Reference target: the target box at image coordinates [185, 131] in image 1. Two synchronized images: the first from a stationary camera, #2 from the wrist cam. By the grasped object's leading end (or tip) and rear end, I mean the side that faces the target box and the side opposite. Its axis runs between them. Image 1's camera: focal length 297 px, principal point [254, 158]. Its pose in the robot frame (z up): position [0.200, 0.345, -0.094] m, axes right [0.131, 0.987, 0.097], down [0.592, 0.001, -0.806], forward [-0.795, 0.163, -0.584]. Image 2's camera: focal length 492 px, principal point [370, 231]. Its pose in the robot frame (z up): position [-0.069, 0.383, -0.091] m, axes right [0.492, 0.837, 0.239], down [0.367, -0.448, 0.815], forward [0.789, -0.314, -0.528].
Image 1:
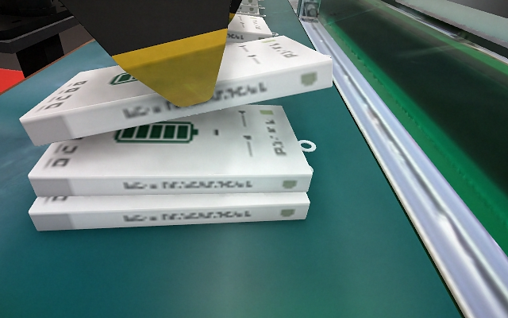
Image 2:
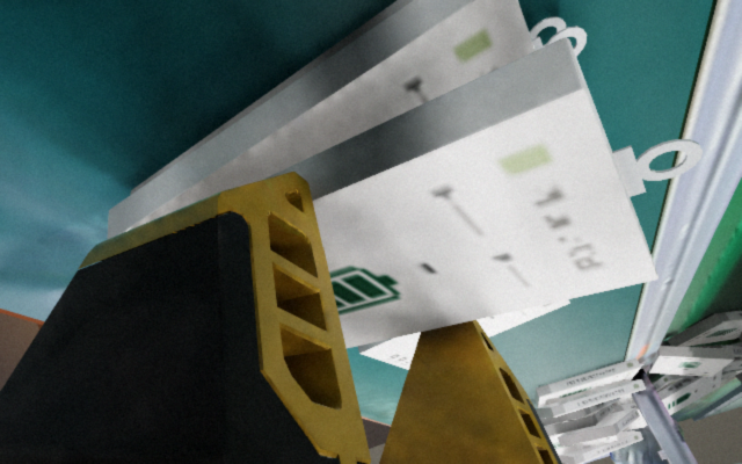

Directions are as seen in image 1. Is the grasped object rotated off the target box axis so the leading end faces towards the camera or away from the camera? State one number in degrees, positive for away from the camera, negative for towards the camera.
-7
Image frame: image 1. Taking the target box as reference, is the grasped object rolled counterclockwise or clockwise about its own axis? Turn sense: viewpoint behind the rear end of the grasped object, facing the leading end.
Counterclockwise
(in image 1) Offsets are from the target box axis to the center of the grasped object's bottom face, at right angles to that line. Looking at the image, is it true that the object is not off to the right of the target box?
No
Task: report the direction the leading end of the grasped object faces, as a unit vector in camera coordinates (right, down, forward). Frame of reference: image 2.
[0.01, -0.85, 0.53]
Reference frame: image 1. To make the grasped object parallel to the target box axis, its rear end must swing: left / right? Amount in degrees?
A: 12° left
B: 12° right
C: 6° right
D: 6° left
B
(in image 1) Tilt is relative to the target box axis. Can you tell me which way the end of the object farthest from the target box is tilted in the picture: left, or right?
Left
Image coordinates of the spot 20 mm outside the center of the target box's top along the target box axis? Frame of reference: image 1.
[183, 100]
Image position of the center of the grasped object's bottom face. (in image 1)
[190, 90]
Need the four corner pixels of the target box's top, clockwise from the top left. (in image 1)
[83, 98], [282, 104], [314, 174], [25, 176]
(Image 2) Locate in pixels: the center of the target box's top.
[353, 195]
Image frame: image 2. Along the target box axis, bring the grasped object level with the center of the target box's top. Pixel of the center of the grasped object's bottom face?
[352, 182]
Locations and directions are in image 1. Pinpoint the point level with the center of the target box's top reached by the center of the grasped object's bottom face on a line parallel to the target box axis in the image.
[191, 126]
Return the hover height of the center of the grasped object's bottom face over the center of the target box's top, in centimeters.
2.3 cm
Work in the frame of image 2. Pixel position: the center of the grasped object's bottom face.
[369, 244]
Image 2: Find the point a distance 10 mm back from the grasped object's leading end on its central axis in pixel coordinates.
[369, 275]
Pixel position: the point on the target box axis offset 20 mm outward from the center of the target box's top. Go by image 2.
[368, 247]
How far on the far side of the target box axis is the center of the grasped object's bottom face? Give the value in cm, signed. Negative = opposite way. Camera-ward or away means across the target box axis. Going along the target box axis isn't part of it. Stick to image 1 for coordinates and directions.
0.6
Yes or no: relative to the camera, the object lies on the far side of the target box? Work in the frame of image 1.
Yes
